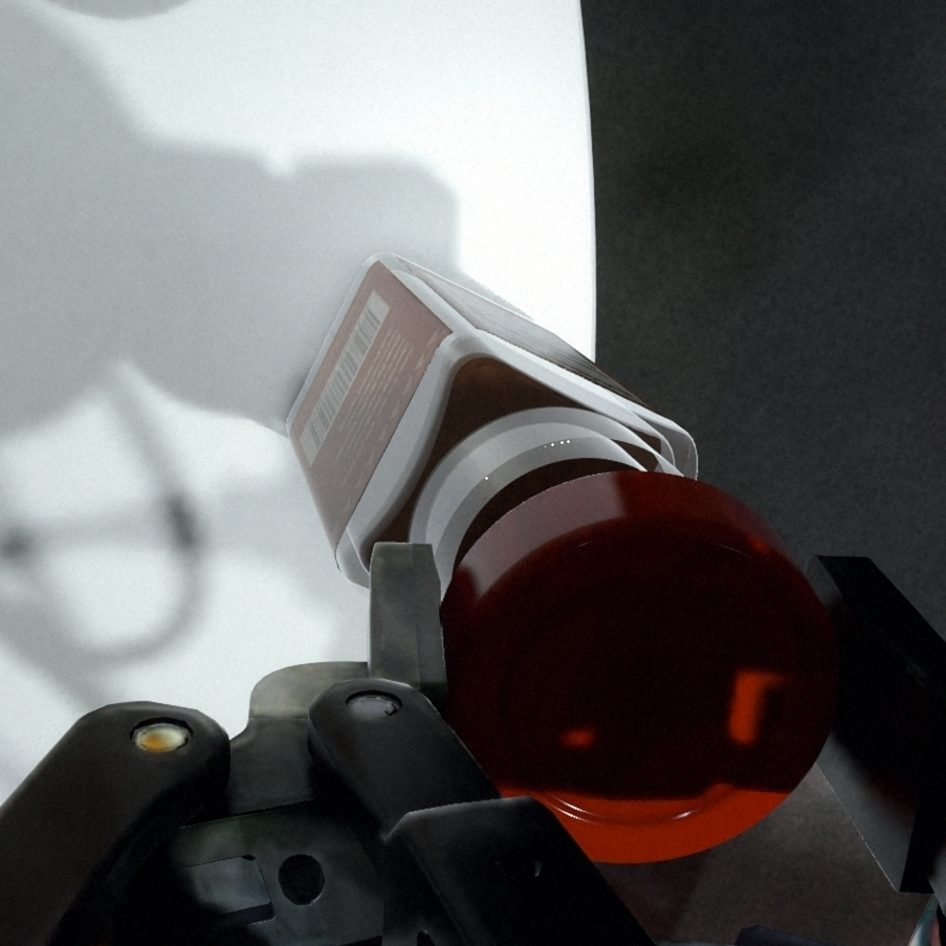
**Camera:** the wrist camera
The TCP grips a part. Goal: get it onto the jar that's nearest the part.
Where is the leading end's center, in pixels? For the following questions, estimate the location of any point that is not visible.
(620, 643)
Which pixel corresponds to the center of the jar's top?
(576, 581)
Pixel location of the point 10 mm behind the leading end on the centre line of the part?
(636, 685)
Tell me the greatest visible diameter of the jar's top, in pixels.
298 px
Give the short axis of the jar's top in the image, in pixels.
264 px
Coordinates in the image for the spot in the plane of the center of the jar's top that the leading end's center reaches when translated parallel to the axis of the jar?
(580, 593)
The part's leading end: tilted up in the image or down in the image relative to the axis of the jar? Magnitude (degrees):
Up, 4°
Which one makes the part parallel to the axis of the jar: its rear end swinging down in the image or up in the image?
Up
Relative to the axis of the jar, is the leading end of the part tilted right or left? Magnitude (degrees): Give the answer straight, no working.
Right, 8°
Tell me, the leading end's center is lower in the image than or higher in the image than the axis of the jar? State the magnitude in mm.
Lower, 2 mm
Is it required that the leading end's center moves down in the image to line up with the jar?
No
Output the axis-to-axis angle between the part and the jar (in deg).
9°
